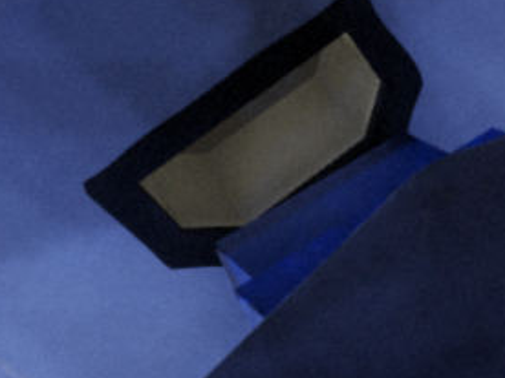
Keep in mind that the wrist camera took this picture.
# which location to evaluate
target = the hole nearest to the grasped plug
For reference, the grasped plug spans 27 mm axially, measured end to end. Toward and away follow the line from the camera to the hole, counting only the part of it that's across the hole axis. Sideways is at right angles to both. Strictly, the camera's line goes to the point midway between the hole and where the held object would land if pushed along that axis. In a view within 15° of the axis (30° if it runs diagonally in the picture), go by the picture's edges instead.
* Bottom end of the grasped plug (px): [330, 228]
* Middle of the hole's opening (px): [273, 147]
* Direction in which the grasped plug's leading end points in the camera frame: [-0.58, -0.18, 0.79]
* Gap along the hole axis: 4.0 mm
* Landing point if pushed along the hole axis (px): [311, 199]
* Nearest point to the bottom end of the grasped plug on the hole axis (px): [292, 176]

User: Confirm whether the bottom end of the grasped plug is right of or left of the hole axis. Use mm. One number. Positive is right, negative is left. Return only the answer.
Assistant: 0.2

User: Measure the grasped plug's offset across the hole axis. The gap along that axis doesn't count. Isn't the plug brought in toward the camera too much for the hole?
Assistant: No

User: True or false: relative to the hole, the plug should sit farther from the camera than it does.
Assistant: False

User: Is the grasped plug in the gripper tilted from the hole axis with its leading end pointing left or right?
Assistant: Left

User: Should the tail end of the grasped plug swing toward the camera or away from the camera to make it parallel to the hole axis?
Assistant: Away
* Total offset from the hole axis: 6.3 mm
